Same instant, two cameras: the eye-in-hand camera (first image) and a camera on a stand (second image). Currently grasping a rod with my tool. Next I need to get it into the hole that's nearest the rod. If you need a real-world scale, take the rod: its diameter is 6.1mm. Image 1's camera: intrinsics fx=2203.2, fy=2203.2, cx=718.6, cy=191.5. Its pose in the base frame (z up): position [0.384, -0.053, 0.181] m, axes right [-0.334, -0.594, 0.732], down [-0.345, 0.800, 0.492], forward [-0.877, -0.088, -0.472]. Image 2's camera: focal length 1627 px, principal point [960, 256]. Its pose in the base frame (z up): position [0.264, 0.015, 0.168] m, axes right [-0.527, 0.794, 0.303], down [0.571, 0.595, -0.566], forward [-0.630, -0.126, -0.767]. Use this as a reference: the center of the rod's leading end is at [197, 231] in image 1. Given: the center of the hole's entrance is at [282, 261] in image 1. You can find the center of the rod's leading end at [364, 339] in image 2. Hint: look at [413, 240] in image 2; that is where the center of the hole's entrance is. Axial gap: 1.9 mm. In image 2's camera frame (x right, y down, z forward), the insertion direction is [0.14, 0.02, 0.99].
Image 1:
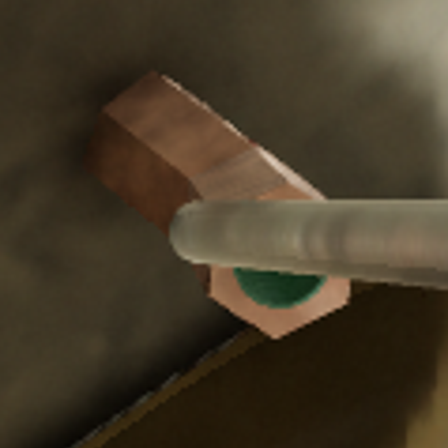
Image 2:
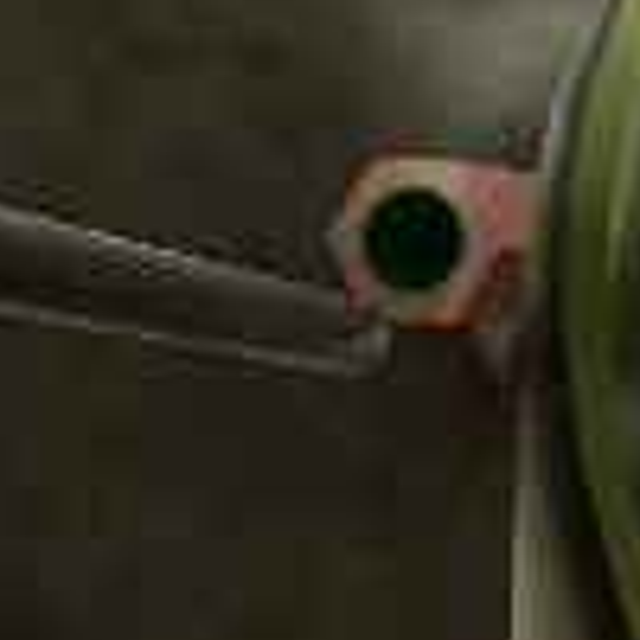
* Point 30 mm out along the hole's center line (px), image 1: [322, 312]
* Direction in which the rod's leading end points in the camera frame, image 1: [-0.45, 0.00, 0.89]
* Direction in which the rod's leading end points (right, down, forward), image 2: [0.26, 0.18, 0.95]
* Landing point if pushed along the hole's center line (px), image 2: [375, 338]
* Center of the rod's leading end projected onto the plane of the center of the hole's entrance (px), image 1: [196, 229]

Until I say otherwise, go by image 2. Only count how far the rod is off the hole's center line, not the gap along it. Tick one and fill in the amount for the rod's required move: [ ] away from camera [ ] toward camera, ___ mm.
Toward camera, 3.4 mm

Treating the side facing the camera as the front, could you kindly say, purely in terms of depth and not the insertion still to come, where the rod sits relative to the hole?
Behind it

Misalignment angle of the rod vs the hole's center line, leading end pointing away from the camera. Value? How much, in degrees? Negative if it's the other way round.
-7

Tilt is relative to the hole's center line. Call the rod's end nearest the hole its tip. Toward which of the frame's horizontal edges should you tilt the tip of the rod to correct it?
Toward the top edge

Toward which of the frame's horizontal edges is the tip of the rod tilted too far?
Toward the bottom edge
